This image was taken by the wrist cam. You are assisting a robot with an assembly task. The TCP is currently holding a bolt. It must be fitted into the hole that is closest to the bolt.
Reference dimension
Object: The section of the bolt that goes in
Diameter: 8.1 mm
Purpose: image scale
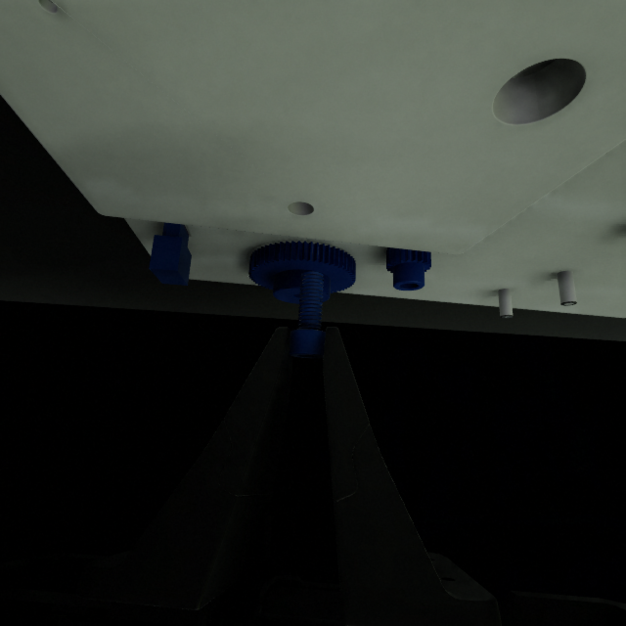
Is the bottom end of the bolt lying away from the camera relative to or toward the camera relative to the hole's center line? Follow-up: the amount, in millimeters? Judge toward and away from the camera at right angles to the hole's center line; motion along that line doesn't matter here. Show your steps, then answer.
Leading end at [312, 275], hole at [300, 209]
Gap along the axis ≈ 22.9 mm
Pushed straight in, it lands at [315, 216]
Its miss has a component of 6.1 px away from the camera
Scale that way ≈ 1.42 px/mm
Offset = 6.1 / 1.42 = 4.3 mm
Answer: away, 4.3 mm

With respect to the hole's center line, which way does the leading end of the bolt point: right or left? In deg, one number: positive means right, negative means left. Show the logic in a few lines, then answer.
Leading end at [312, 275]
20 mm back along its center line: [309, 331]
If it were straight, that would be at [310, 331]
The difference has a component of 0.8 px left
At about 2.96 px/mm, that's 0.8 / 2.96 = 0.3 mm
Its rear end leans asin(0.3 / 20) = 1° that way, so its leading end points right
Answer: +1

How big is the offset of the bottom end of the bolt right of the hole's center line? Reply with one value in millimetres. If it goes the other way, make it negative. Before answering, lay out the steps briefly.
Leading end at [312, 275], hole at [300, 209]
Gap along the axis ≈ 22.9 mm
Pushed straight in, it lands at [315, 216]
Its miss has a component of 14.6 px right
Scale that way ≈ 2.78 px/mm
Offset = 14.6 / 2.78 = 5.3 mm
Answer: +5.3

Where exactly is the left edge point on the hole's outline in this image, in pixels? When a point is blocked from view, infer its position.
[287, 208]

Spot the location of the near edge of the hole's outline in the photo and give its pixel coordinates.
[300, 202]

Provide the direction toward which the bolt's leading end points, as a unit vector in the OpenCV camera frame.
[0.05, -0.97, 0.23]

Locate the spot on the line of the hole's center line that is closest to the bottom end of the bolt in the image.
[297, 270]
